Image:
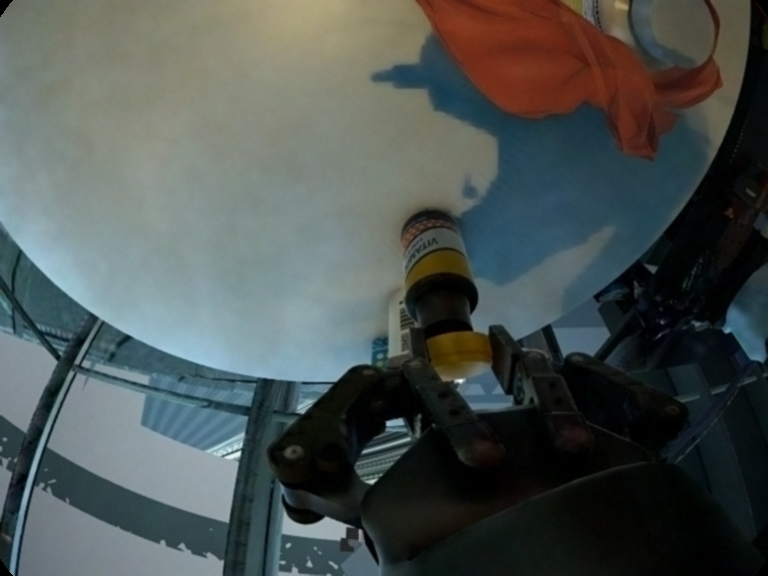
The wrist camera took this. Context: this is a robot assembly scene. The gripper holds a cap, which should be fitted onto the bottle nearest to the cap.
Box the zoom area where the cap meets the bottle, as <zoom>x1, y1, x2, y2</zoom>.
<zoom>400, 260, 530, 390</zoom>
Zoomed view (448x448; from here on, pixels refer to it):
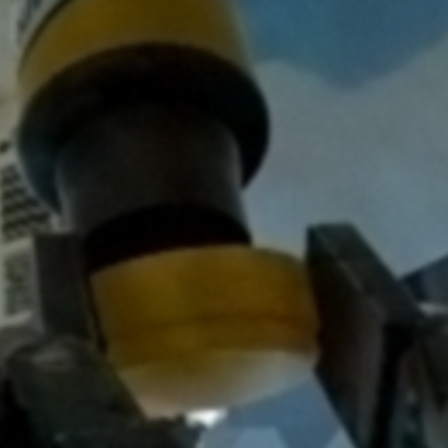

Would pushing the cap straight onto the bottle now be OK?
No. Swing the cap's back end 15° toward the camera, pivoting on its leading end. Shift the cap 3.3 mm left and 5.4 mm away from the camera. Then guide it straight on.

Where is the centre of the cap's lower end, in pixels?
(186, 294)

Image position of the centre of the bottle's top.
(161, 264)

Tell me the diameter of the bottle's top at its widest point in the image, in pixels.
187

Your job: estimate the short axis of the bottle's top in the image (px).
109

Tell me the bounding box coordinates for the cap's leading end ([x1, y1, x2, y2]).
[61, 245, 309, 334]

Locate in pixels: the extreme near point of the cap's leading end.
(180, 249)

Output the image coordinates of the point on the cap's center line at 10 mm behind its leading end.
(193, 354)

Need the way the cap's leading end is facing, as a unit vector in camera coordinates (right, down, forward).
[-0.04, -0.86, 0.50]

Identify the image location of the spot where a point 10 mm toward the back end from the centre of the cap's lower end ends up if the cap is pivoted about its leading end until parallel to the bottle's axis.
(193, 347)

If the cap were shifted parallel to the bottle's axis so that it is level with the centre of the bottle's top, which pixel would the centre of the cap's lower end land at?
(178, 242)
